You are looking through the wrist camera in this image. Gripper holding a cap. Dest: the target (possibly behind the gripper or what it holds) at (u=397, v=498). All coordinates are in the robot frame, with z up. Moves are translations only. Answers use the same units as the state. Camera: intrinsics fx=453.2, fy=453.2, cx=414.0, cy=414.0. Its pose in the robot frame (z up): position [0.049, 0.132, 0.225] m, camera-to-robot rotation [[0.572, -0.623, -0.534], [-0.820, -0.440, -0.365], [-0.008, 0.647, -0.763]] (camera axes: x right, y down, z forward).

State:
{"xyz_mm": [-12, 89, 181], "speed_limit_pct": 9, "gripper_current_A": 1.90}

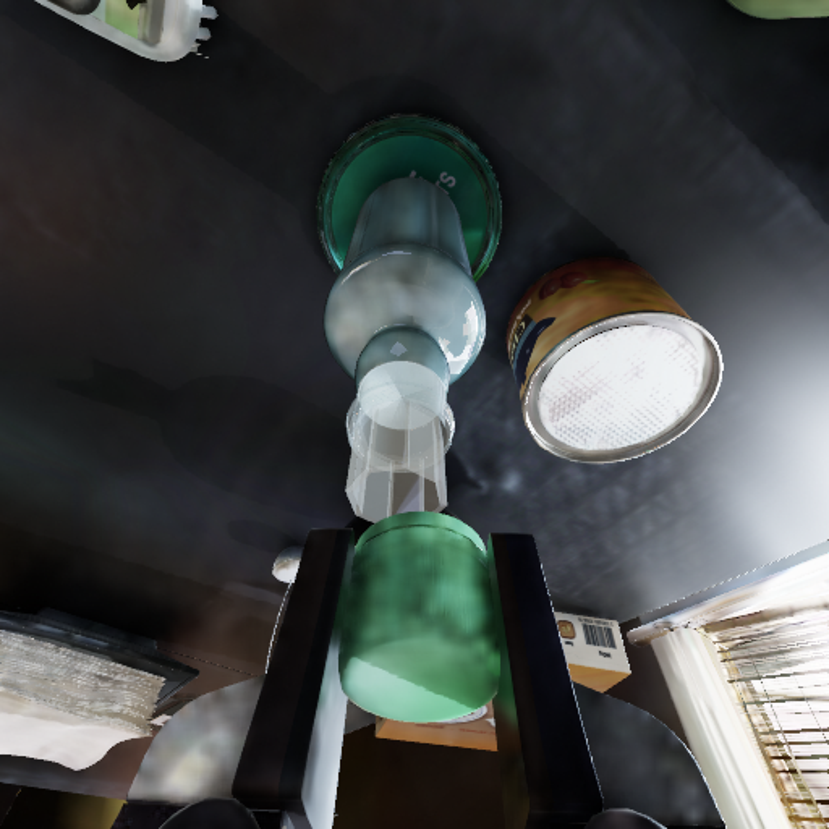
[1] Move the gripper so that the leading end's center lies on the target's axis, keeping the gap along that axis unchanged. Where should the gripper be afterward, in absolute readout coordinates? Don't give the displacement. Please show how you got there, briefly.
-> Now at [-12, 89, 181]
Move by [1, 6, 0]
x: -12 + 1 = -11
y: 89 + 6 = 95
z: 181 + 0 = 181
Answer: [-11, 95, 181]
